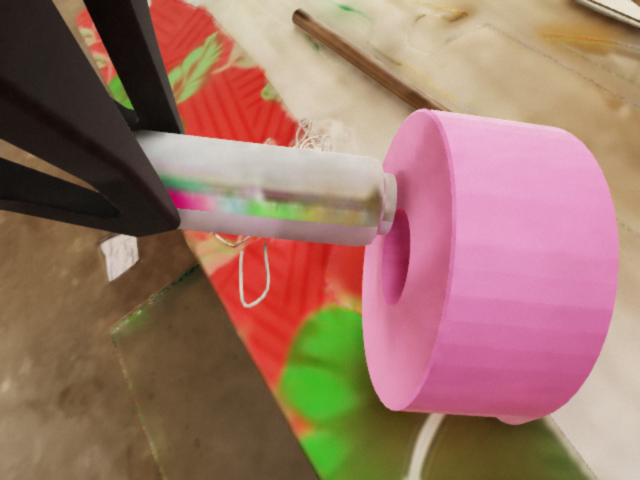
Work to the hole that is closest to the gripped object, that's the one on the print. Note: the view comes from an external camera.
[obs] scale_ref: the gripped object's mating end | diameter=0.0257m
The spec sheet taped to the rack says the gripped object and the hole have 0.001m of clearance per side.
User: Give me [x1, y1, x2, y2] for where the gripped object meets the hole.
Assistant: [100, 20, 480, 400]
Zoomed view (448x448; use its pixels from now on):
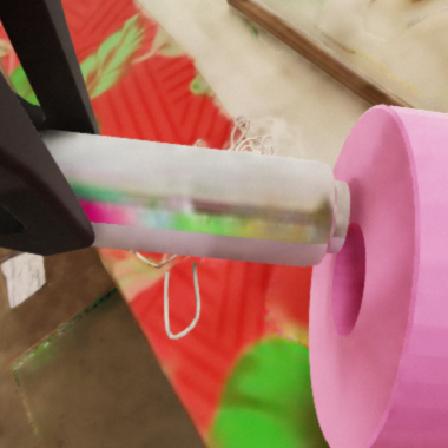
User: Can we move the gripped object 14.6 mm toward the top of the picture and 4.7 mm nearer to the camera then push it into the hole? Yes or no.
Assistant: No. That move goes the wrong way. Shift the gripped object 14.6 mm toward the bottom of the picture and 4.7 mm nearer to the camera. Then slide it straight in.
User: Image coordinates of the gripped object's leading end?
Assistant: (339, 217)
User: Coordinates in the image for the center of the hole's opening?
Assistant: (347, 279)
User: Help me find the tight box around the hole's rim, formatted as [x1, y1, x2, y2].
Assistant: [331, 221, 365, 337]
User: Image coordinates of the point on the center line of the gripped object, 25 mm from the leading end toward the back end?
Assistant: (238, 206)
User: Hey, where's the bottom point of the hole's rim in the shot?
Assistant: (340, 337)
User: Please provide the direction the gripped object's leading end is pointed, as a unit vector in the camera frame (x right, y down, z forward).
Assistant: [0.99, 0.10, 0.11]
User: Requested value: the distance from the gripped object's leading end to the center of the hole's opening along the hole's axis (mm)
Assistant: 2.3
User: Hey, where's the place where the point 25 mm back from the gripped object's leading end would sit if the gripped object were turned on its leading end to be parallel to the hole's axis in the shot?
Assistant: (238, 205)
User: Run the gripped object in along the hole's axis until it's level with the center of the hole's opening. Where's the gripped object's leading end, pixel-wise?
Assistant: (348, 218)
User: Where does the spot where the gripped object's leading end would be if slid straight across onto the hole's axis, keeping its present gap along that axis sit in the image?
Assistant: (337, 278)
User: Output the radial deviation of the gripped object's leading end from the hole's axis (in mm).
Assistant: 15.4
